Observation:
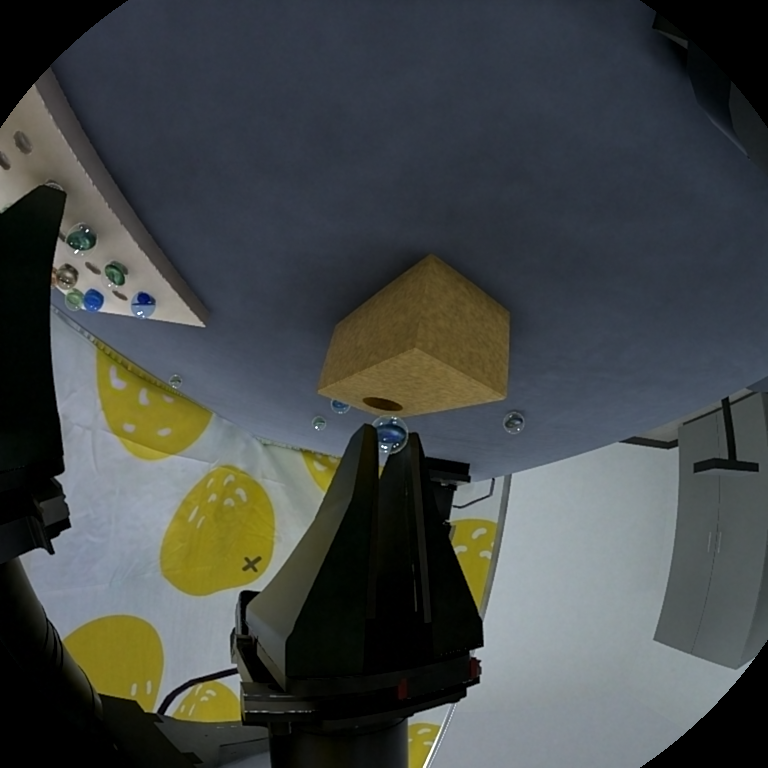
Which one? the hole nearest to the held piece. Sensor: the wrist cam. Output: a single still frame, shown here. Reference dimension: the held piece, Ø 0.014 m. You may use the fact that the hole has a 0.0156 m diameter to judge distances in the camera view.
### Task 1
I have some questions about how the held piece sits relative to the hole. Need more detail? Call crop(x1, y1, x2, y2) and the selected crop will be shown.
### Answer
crop(340, 380, 440, 480)
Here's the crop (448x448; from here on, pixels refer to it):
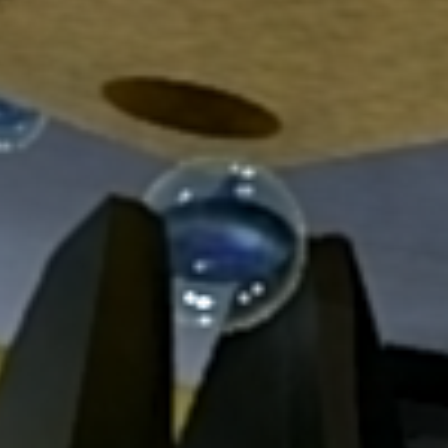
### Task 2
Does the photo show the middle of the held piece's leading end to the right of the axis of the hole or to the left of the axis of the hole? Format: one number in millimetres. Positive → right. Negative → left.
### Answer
+3
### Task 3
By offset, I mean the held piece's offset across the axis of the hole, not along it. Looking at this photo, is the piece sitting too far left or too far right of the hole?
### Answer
It's sitting too far right.
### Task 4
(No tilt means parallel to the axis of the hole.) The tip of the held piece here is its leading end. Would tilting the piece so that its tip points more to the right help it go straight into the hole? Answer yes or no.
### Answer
yes
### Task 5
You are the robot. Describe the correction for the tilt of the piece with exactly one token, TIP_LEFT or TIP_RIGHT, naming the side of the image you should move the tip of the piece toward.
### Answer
TIP_RIGHT
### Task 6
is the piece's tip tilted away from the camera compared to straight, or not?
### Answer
yes
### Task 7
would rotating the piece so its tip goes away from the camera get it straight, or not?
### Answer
no
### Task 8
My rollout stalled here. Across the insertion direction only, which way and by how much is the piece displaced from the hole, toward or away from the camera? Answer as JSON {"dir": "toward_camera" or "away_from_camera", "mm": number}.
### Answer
{"dir": "away_from_camera", "mm": 2}
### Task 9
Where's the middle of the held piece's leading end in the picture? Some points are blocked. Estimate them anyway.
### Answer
(217, 173)
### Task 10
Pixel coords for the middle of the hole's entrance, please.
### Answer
(191, 110)
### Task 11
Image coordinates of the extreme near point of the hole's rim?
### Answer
(195, 82)
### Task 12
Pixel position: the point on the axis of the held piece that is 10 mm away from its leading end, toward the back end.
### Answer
(218, 274)
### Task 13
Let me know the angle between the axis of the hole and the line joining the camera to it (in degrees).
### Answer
74°
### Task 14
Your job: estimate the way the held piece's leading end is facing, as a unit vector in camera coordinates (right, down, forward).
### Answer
[0.00, -0.73, 0.68]
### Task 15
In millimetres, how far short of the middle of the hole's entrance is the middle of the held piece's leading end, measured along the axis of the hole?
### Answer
4 mm
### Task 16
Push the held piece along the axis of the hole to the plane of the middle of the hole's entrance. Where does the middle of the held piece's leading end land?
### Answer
(227, 125)
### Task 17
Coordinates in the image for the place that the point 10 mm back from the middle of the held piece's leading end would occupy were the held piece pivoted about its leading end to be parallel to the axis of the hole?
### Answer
(194, 288)
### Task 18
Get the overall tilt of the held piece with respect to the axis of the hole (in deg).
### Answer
25°
